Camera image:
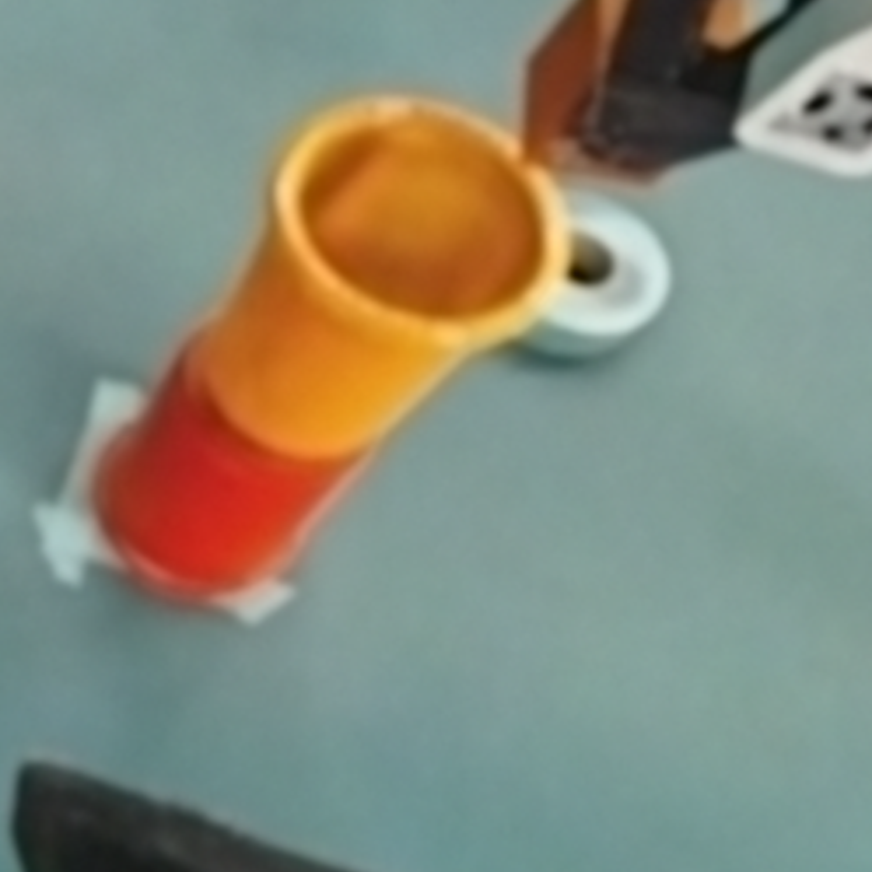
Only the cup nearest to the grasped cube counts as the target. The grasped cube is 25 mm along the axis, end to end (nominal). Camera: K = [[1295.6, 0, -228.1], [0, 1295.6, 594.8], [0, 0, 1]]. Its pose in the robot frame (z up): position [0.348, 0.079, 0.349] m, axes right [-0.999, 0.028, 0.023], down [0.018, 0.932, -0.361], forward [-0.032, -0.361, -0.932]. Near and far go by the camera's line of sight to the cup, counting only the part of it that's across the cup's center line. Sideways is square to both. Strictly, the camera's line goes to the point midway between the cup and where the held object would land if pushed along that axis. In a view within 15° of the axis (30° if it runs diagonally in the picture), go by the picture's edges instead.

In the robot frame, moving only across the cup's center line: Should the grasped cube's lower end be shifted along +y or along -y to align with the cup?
+y
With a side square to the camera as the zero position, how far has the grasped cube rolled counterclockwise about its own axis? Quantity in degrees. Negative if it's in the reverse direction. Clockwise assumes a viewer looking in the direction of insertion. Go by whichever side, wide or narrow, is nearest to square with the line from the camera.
32
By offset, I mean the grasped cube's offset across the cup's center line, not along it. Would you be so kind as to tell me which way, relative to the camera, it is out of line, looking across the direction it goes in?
Away from the camera
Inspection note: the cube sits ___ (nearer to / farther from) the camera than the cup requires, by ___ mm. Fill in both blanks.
Farther from, 17.0 mm
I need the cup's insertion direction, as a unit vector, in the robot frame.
[0.00, 0.00, -1.00]
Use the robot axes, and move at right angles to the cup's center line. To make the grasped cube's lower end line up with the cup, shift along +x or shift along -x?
+x
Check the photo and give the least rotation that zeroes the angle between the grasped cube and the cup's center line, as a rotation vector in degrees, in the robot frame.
[4, -2, 0]
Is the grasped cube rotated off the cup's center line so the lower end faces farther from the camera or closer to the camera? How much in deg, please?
4° farther
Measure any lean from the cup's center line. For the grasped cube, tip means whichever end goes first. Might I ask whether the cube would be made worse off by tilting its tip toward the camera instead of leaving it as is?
No
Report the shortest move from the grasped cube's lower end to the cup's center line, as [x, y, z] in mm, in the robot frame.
[21.8, 3.1, 0.0]
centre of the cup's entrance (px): (419, 211)
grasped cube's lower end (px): (586, 124)
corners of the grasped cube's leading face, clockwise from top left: (522, 59), (654, 82), (652, 192), (516, 168)
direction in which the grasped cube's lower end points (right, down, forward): [0.01, 0.29, 0.96]
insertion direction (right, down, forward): [-0.02, 0.36, 0.93]
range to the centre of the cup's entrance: 30.2 cm
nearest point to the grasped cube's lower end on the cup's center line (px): (475, 138)
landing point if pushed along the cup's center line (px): (522, 198)
